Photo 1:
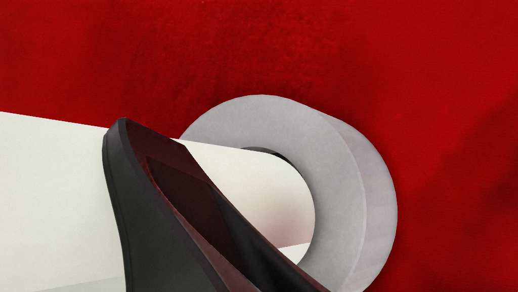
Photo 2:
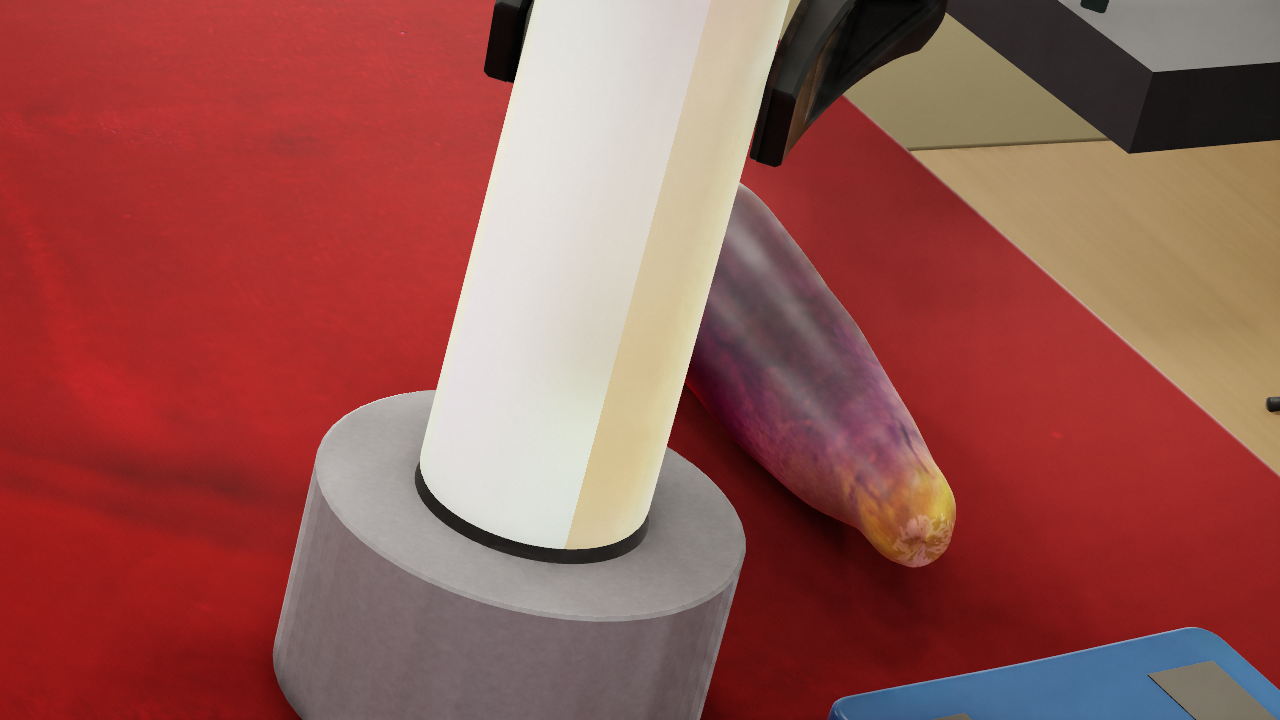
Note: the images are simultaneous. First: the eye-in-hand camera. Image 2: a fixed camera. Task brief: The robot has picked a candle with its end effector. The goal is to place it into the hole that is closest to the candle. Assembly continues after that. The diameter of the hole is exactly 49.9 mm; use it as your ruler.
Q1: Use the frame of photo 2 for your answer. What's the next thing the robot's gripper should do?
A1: Move the candle 3 mm toward the viewer. Then slide it straight in.
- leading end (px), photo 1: [256, 215]
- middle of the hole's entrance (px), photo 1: [251, 210]
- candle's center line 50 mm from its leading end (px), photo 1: [183, 220]
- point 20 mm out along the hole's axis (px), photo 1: [225, 211]
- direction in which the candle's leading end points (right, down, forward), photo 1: [0.44, 0.08, 0.89]
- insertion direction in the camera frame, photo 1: [0.44, 0.09, 0.89]
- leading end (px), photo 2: [532, 489]
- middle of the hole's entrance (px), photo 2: [532, 498]
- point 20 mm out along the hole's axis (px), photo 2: [553, 415]
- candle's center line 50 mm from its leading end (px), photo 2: [587, 278]
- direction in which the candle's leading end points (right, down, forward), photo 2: [-0.23, 0.87, 0.44]
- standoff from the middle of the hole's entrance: 0 mm
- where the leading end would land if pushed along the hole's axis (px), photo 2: [532, 491]
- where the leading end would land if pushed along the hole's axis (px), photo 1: [256, 215]
